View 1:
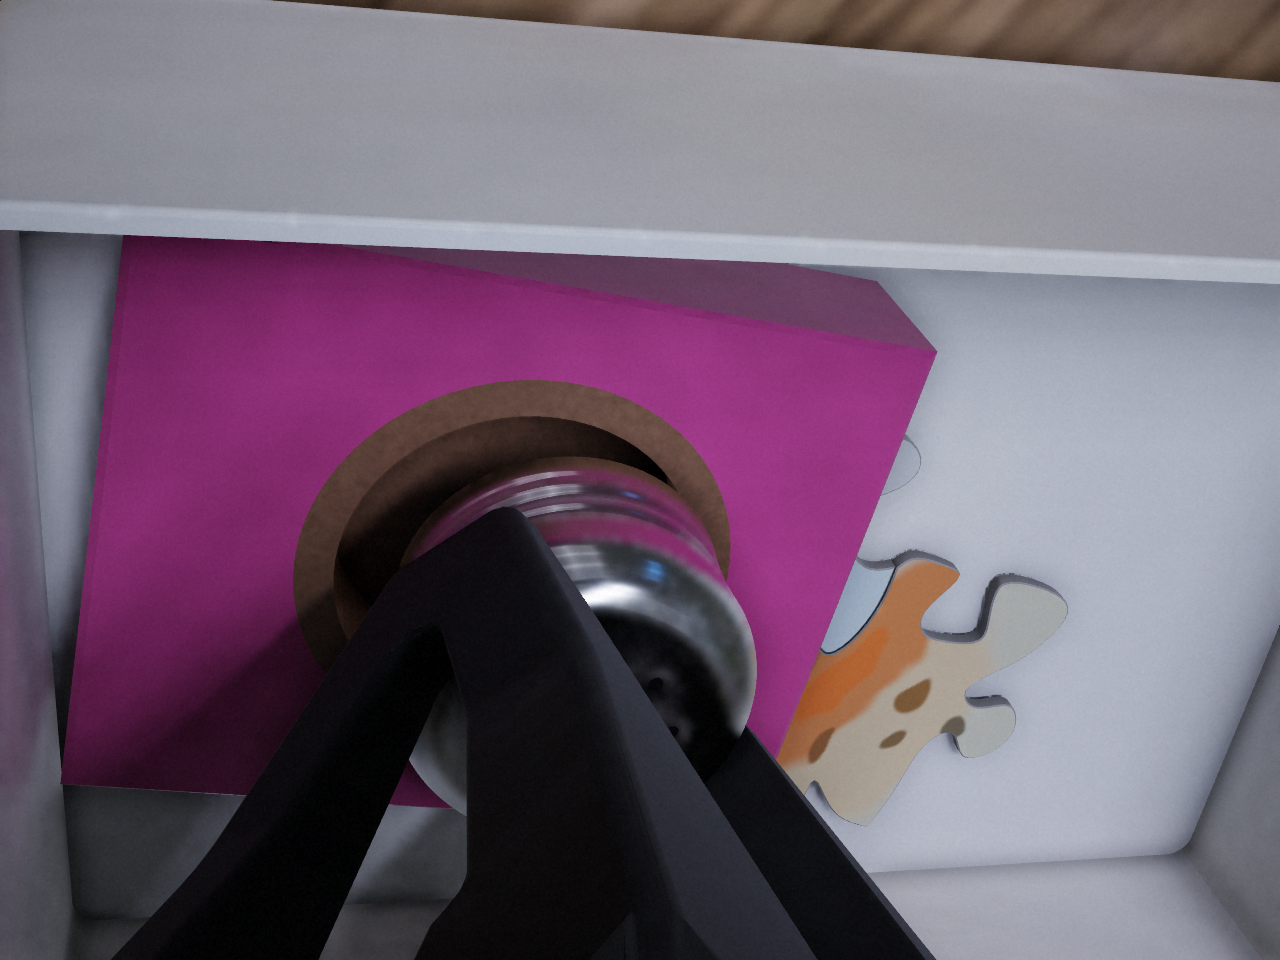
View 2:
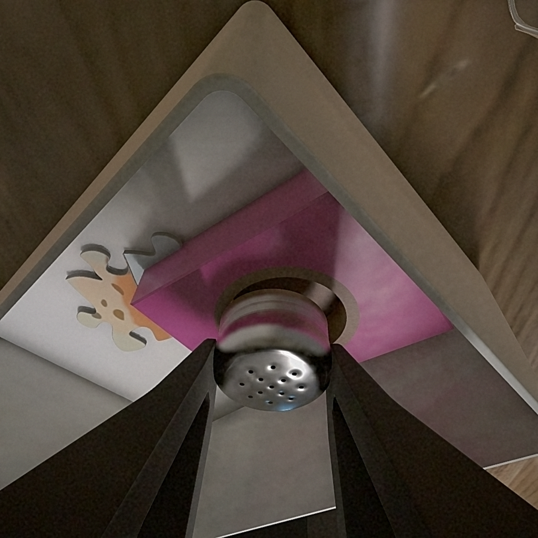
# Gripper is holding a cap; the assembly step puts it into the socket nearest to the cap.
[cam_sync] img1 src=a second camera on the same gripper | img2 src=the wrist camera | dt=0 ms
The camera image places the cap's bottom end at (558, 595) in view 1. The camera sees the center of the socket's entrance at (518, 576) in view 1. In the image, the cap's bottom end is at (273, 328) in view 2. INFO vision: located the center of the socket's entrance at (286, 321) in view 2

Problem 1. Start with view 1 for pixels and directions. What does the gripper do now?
Tilt the cap's rear end 2° right, pivoting on its leading end. Shift the cap 3.5 mm left and 2.5 mm closer to the camera. Then push it straight in.
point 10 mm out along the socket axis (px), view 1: (531, 634)
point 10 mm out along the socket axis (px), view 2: (286, 347)
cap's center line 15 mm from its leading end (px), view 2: (272, 368)
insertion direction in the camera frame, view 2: [0.04, -0.65, 0.76]
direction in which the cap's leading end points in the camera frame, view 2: [0.03, -0.62, 0.78]
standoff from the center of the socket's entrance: 1.5 mm
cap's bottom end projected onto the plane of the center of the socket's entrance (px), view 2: (273, 324)
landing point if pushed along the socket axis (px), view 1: (556, 586)
